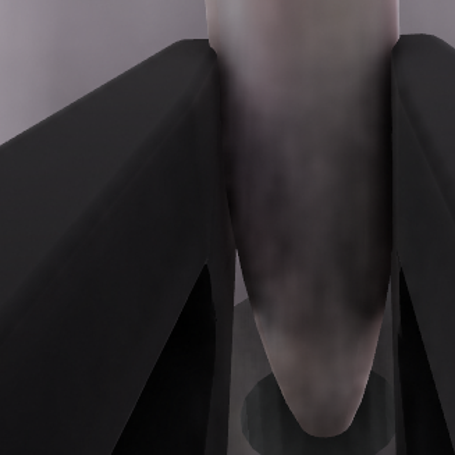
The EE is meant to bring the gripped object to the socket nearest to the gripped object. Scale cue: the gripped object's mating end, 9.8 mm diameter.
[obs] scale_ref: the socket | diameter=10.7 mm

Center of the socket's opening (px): (320, 412)
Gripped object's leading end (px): (325, 420)
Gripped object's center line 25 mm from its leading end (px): (306, 75)
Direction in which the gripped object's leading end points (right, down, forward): [0.04, 0.91, 0.41]
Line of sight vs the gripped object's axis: 51 degrees
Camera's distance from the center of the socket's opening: 9.8 cm
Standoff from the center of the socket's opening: 0.9 mm
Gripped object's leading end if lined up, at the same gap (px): (320, 402)
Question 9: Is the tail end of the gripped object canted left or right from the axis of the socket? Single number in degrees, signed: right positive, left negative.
0
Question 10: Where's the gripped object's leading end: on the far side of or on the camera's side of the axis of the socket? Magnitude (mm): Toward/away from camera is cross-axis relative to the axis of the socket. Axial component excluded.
Camera's side, 1.7 mm
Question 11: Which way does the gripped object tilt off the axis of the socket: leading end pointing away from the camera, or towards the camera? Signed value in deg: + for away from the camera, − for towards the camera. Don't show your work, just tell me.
-4
